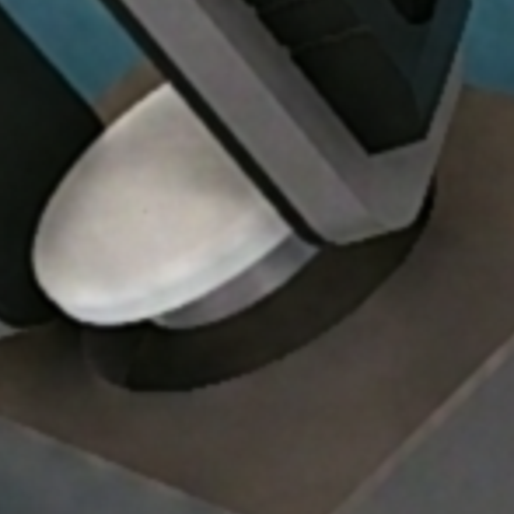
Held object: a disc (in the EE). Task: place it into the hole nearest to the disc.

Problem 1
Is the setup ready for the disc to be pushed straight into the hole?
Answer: Not yet. Tilt the disc's rear end 5° right and 2° to the near side, pivoting on its leading end. Then push it straight in.
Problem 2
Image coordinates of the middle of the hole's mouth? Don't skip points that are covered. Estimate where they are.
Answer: (256, 255)
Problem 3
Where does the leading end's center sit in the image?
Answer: (245, 239)
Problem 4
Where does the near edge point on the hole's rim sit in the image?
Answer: (309, 342)
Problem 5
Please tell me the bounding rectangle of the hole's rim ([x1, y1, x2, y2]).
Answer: [82, 127, 435, 392]
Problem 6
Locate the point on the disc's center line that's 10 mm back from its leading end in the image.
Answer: (174, 145)
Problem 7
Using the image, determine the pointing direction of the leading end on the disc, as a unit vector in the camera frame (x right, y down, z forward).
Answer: [0.53, 0.70, 0.48]
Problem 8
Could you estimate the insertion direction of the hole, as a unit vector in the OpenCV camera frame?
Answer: [0.45, 0.73, 0.52]
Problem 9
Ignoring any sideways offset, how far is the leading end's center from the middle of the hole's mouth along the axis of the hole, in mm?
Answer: 1.7 mm
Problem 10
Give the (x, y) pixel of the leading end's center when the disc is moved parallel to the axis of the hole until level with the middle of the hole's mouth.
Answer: (255, 255)
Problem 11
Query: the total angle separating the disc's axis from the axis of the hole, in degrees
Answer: 5°
